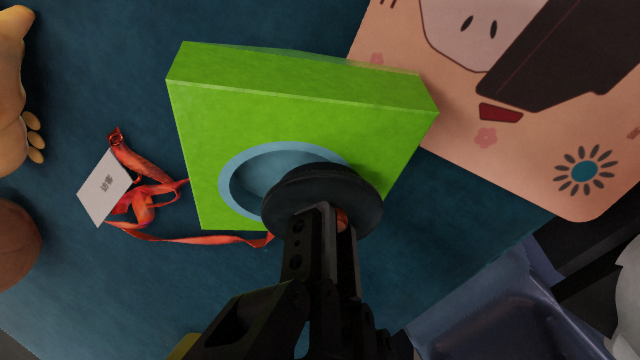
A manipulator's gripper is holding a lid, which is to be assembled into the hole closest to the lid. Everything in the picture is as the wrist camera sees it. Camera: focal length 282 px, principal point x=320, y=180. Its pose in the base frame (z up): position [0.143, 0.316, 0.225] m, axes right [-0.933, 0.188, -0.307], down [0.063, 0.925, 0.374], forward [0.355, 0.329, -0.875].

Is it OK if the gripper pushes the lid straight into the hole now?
Not yet. Tilt the lid's rear end 3° right and 5° away from the camera, pivoting on its leading end. Move the lid 1.79 cm left. Then guide it straight in.
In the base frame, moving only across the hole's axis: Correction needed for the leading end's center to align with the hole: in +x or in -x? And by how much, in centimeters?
+x, 1.65 cm
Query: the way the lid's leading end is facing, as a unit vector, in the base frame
[0.22, -0.45, -0.87]
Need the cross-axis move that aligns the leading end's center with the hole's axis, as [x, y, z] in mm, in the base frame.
[16.5, -2.2, 6.6]
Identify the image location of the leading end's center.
x=321, y=194
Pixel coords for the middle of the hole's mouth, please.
x=288, y=190
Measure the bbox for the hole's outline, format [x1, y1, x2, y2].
[229, 150, 345, 220]
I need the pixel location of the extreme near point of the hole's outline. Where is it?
x=282, y=150
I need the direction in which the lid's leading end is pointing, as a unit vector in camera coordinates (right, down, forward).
[-0.03, -0.72, 0.69]
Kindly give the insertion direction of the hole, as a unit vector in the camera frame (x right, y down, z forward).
[-0.08, -0.78, 0.62]
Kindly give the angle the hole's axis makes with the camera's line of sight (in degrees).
53°
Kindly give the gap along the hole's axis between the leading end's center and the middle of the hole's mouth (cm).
0.44 cm
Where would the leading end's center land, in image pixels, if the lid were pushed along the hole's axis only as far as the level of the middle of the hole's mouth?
x=320, y=187
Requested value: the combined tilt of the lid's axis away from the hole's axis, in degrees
6°
